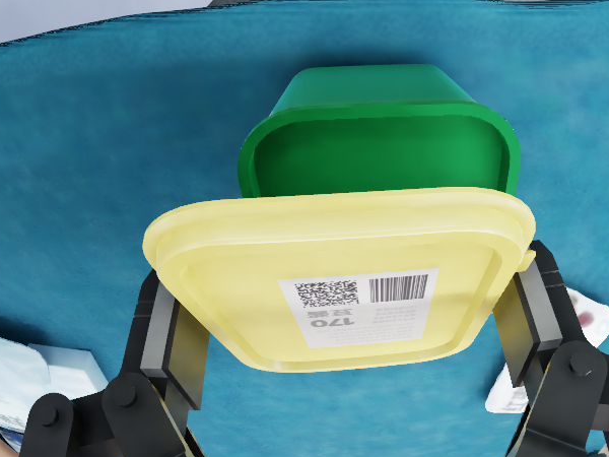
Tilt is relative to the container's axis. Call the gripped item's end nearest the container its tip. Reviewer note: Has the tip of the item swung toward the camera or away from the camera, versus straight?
The tip has swung 19.8° toward the camera.

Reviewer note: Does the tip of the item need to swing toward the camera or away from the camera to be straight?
The tip needs to swing 19.8° away from the camera.

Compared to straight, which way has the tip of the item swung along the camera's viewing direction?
Toward the camera

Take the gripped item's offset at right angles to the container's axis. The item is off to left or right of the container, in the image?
Left

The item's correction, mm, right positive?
10 mm

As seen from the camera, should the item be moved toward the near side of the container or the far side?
far

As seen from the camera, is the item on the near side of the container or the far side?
near
